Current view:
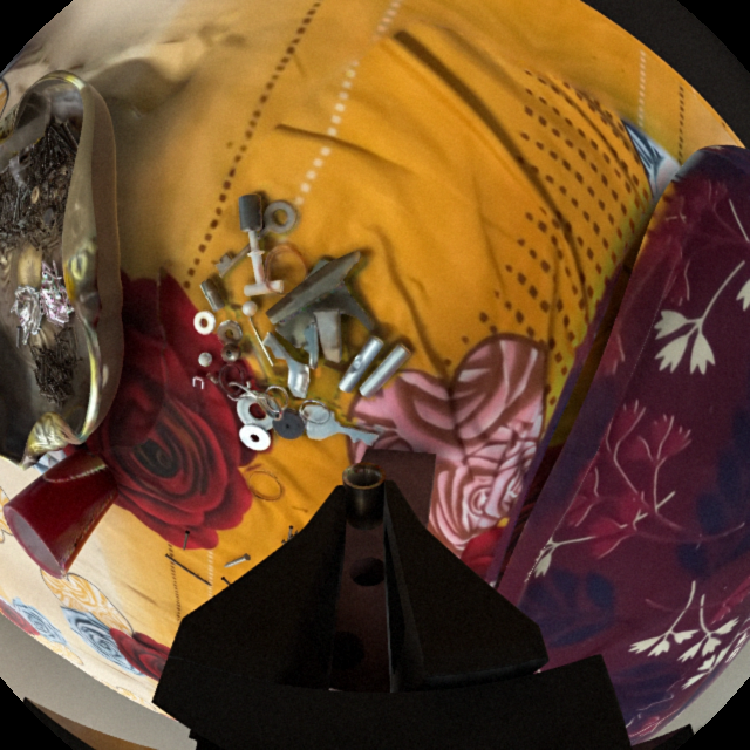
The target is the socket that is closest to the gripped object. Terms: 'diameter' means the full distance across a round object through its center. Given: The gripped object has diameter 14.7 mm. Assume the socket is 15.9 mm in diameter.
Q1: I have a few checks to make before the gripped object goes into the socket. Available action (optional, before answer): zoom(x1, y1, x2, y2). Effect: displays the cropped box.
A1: zoom(300, 450, 460, 610)
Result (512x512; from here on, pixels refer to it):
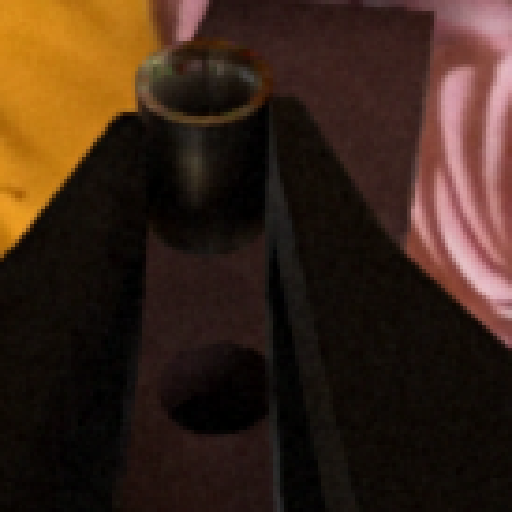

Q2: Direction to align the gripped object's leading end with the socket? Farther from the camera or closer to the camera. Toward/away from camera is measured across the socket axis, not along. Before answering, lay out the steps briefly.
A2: Leading end at (208, 210), socket at (217, 386)
Gap along the axis ≈ 29.0 mm
Pushed straight in, it lands at (217, 358)
Its miss has a component of 27.7 px farther from the camera
Scale that way ≈ 5.73 px/mm
Offset = 27.7 / 5.73 = 4.8 mm
So: closer

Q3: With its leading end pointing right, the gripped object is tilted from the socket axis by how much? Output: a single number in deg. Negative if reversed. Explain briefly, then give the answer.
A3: Leading end at (208, 210)
10 mm back along its center line: (206, 148)
If it were straight, that would be at (204, 146)
The difference has a component of 1.8 px right
At about 9.01 px/mm, that's 1.8 / 9.01 = 0.2 mm
Its back end leans asin(0.2 / 10) = 1° that way, so its leading end points left
So: -1
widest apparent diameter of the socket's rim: 122 px
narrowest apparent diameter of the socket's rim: 93 px
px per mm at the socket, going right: 7.7
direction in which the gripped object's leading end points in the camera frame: [0.00, 0.93, 0.37]
